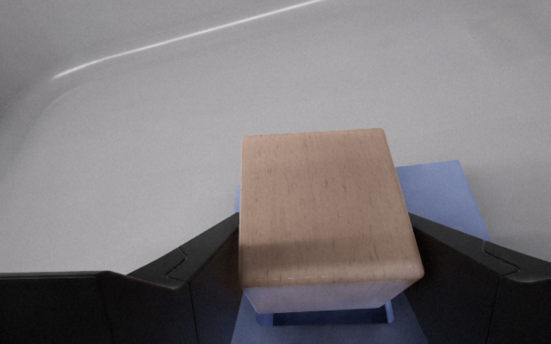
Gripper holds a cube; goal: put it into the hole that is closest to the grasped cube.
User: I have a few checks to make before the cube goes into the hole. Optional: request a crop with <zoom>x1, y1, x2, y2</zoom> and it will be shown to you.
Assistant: <zoom>190, 54, 480, 344</zoom>
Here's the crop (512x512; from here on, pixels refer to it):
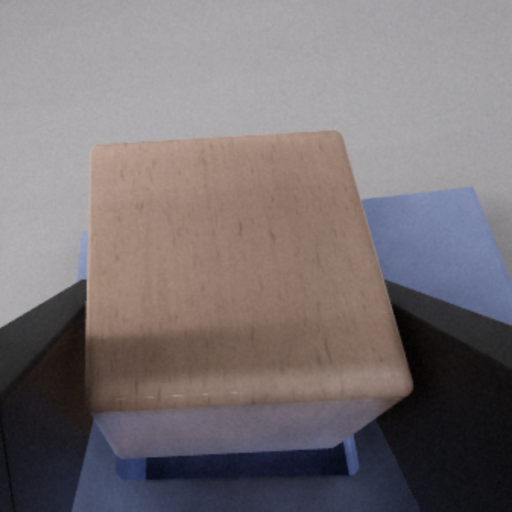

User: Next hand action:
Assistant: Tilt the cube's top 9° to the left and 7° away from the viewer, pivoting on its bottom. Turn it 3° clockwise, as seen from its top. Then slide it straight in.

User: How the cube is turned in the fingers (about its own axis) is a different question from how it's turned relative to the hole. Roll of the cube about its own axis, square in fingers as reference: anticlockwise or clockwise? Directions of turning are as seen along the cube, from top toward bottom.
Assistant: Anticlockwise
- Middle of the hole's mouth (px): (225, 357)
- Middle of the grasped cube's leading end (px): (214, 343)
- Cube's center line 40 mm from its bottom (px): (228, 263)
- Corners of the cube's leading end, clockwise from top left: (113, 256), (296, 246), (338, 448), (115, 460)
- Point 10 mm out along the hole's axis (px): (219, 340)
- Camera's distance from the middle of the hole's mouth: 13.5 cm
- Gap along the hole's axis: 6.9 mm
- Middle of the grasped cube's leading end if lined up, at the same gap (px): (221, 345)
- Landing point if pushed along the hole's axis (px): (218, 354)
